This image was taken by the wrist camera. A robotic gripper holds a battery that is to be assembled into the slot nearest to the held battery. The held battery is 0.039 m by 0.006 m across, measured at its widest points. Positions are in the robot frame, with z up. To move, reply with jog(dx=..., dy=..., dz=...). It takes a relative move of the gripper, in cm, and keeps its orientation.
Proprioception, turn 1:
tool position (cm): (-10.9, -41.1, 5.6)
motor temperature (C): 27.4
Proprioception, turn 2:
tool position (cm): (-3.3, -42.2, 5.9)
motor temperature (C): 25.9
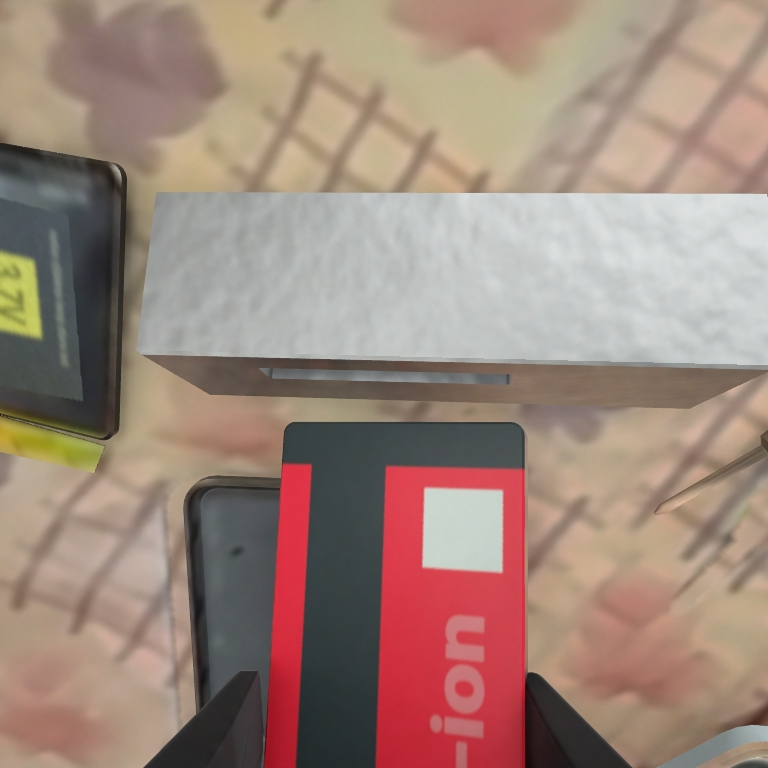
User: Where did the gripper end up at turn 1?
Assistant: (-10.9, -41.1, 5.6)

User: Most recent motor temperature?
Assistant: 25.9 C

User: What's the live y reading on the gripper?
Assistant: -42.2 cm
